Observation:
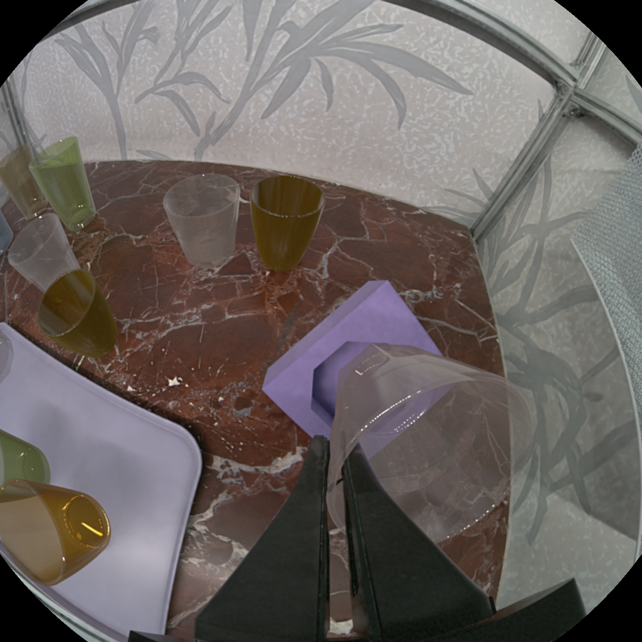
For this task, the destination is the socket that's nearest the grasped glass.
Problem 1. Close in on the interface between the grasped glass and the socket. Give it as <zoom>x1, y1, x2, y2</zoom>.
<zoom>240, 210, 490, 460</zoom>
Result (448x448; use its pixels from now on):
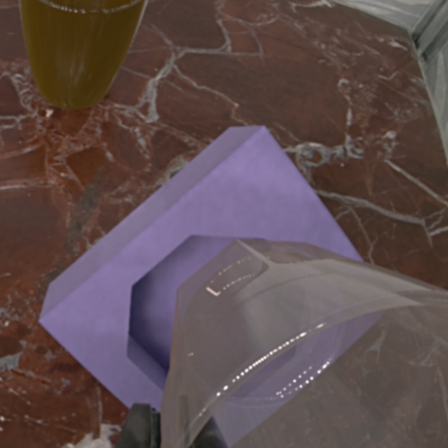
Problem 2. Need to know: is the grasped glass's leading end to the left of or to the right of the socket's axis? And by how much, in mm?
10.0 mm right
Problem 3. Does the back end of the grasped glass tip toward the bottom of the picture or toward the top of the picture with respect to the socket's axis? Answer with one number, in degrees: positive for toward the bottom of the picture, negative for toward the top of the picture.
0.7
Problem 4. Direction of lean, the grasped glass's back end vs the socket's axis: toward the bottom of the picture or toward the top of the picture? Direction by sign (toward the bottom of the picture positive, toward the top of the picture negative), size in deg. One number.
0.7
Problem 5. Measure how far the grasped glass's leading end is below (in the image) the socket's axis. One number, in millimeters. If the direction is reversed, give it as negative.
-6.9
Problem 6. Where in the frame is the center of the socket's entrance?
(218, 324)
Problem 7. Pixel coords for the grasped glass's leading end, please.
(258, 323)
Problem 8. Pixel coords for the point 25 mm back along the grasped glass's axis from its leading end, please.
(279, 353)
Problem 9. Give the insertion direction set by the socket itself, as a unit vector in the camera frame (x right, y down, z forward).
[-0.10, -0.13, 0.99]
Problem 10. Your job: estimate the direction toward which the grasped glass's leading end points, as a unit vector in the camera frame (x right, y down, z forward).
[-0.04, -0.14, 0.99]
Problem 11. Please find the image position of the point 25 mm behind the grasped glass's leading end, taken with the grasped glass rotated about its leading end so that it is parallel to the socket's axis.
(283, 352)
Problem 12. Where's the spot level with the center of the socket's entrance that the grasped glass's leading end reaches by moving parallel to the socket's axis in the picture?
(244, 306)
